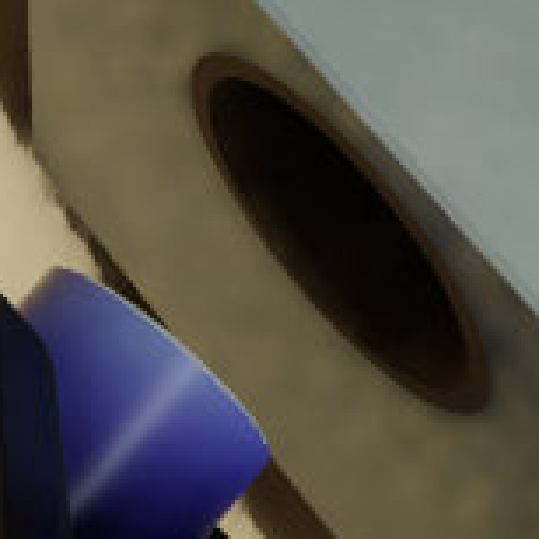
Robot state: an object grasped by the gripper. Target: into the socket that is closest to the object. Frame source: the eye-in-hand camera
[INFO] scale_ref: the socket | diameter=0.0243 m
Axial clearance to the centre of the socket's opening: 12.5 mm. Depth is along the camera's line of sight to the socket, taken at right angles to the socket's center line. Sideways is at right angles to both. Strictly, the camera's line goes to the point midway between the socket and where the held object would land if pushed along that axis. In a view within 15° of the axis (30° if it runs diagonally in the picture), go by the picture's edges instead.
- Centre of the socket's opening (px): (330, 234)
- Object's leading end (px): (159, 359)
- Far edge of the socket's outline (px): (288, 265)
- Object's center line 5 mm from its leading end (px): (111, 416)
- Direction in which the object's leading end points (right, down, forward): [0.66, -0.70, 0.28]
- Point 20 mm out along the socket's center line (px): (83, 424)
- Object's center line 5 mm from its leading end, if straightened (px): (100, 404)
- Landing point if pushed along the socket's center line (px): (303, 248)
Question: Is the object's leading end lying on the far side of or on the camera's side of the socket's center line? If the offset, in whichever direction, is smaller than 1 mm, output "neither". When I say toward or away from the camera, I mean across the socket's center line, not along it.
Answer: Far side
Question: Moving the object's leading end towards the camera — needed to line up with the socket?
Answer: Yes
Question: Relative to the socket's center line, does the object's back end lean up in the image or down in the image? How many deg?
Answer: Down, 12°
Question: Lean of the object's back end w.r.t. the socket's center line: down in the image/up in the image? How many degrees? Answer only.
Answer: Down, 12°
